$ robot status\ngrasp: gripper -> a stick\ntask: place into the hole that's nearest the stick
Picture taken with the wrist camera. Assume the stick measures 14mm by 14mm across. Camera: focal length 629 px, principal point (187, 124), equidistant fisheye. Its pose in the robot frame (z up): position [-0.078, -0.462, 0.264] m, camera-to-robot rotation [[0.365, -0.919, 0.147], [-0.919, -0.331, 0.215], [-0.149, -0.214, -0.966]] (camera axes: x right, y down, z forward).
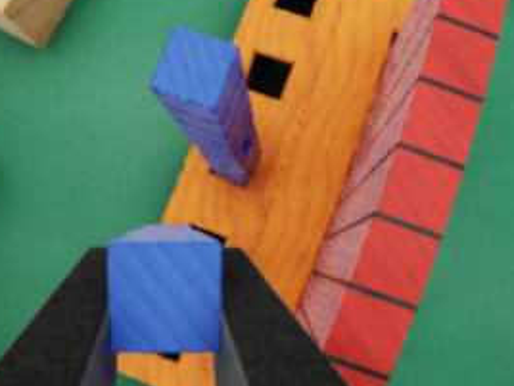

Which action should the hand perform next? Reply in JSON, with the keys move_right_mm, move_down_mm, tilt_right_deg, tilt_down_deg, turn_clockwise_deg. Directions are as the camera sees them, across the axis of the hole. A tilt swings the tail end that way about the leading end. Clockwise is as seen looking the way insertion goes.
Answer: {"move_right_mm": 9.0, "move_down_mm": 1.3, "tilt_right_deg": -10, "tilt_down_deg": -4, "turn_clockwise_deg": 22}
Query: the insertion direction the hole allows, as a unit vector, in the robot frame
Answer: [0.00, 0.00, -1.00]
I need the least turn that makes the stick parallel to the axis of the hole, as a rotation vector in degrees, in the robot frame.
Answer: [-11, 0, 0]
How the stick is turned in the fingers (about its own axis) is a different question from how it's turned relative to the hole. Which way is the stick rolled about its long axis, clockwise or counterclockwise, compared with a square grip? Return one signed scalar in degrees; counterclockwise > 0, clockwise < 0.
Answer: +1
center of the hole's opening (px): (200, 249)
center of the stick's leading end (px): (166, 244)
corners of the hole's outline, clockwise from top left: (188, 221), (228, 237), (212, 277), (172, 261)
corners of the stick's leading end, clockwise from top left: (146, 224), (186, 224), (187, 264), (146, 265)
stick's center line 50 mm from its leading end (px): (166, 253)
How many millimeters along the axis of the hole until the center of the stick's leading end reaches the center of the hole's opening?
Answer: Unclear from nearly end-on: about 13 to 38 mm. A look from the side would settle it.
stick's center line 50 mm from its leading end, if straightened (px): (132, 239)
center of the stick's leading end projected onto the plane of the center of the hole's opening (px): (177, 246)
